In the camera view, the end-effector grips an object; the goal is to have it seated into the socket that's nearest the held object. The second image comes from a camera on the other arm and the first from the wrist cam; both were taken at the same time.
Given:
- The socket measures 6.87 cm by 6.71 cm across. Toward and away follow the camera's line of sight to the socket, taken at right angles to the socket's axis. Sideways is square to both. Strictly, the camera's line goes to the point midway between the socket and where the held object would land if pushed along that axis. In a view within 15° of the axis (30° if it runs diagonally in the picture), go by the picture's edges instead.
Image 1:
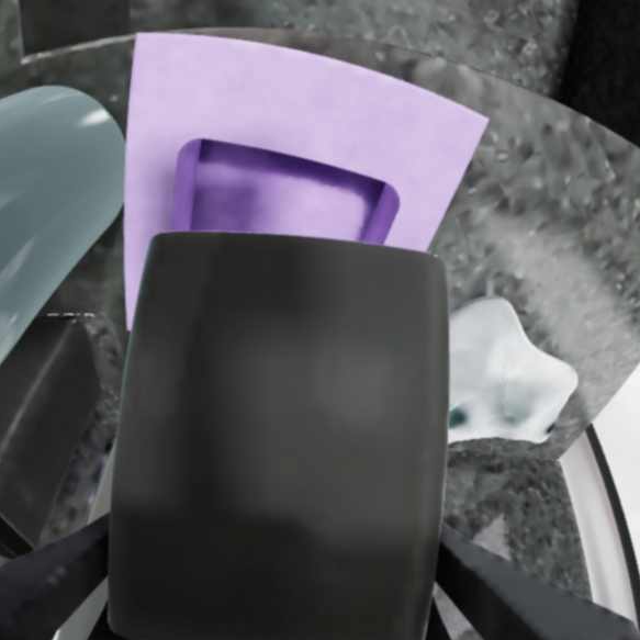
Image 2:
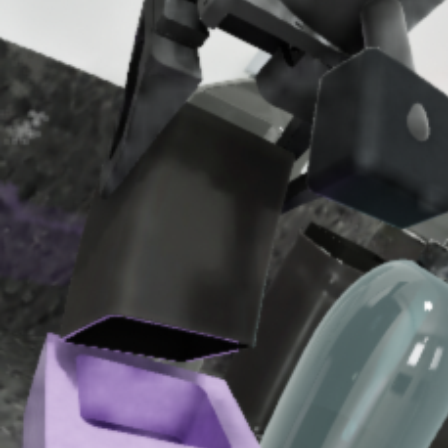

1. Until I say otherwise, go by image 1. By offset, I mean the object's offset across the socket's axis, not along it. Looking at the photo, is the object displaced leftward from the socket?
No

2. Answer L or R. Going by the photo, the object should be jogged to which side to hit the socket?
L

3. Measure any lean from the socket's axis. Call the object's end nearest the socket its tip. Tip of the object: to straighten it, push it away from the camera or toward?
Away

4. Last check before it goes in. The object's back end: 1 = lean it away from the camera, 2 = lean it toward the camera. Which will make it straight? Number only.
2

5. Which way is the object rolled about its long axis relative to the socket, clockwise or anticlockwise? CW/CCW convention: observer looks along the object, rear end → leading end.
anticlockwise

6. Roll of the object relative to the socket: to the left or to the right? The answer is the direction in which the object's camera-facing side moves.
left

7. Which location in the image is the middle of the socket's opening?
(271, 250)

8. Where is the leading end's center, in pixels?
(294, 296)

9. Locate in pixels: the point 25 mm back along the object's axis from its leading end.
(287, 382)

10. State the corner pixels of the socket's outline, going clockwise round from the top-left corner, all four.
(179, 135), (407, 189), (339, 345), (166, 307)

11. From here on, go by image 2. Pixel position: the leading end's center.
(152, 342)

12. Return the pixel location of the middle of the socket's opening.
(149, 401)

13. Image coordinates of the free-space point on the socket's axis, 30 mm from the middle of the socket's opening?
(176, 336)

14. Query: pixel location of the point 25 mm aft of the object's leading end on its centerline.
(163, 282)

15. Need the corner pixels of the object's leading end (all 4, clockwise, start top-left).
(54, 341), (110, 312), (261, 346), (183, 363)

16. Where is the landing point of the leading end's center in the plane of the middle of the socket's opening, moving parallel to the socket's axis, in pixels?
(130, 397)

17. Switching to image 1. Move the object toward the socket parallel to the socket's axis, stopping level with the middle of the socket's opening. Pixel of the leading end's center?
(299, 254)

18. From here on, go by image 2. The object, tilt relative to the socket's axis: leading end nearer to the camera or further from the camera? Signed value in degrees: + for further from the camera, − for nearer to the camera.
-29

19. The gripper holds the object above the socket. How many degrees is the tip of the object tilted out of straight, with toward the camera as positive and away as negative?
+29°
